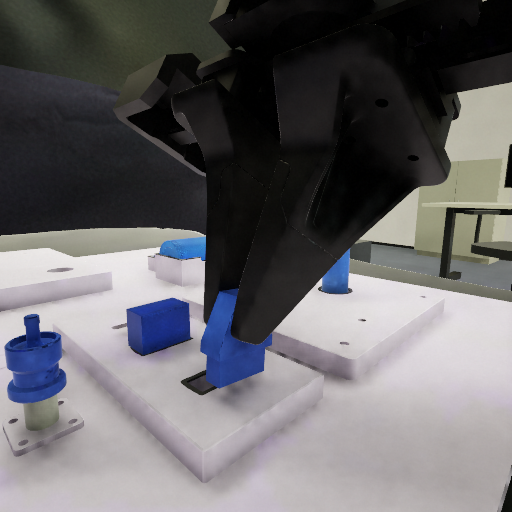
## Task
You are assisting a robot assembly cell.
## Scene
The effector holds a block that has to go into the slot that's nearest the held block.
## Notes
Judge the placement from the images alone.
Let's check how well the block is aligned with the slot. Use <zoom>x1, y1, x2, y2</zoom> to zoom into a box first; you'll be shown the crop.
<zoom>150, 310, 300, 460</zoom>
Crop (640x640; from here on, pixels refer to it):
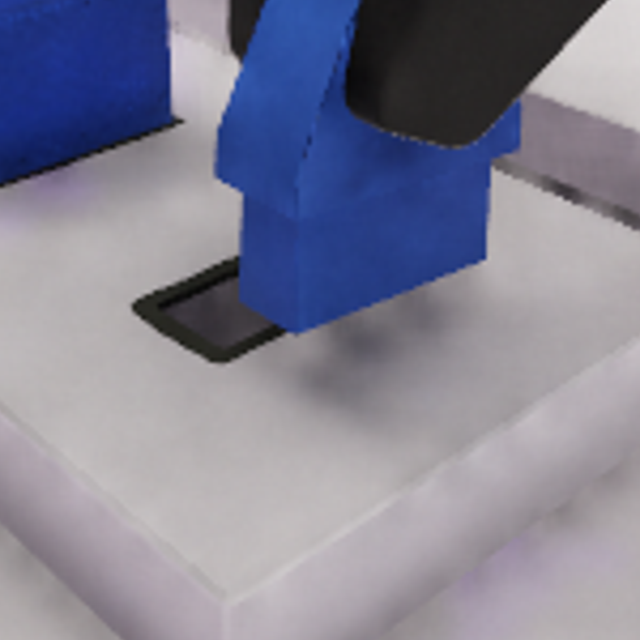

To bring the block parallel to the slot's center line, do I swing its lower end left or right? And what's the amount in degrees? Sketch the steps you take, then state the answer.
Lower end at [366, 279]
10 mm back along its center line: [373, 146]
If it were straight, that would be at [365, 149]
The difference has a component of 7.7 px right
At about 14.0 px/mm, that's 7.7 / 14.0 = 0.6 mm
Its tail end leans asin(0.6 / 10) = 3° that way, so its lower end points left
Answer: right, 3 degrees

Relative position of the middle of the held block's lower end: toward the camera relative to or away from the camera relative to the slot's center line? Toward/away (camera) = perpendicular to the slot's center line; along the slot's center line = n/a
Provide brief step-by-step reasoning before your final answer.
Lower end at [366, 279], slot at [296, 275]
Gap along the axis ≈ 3.8 mm
Pushed straight in, it lands at [367, 327]
Its miss has a component of 54.5 px toward the camera
Scale that way ≈ 7.06 px/mm
Offset = 54.5 / 7.06 = 7.7 mm
Answer: toward

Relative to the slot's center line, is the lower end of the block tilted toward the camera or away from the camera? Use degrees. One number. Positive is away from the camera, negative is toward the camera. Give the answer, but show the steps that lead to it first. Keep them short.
If it were straight, the block would be seen about 61° from end-on
It's seen about 64° from end-on
Its tail end leans 64 - 61 = 3° away from the camera, so its lower end points toward the camera
Answer: -3
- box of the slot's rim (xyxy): [152, 212, 430, 351]
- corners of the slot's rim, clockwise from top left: [152, 305], [359, 212], [430, 247], [222, 351]
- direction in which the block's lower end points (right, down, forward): [-0.05, 0.99, 0.11]
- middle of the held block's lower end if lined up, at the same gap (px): [296, 230]
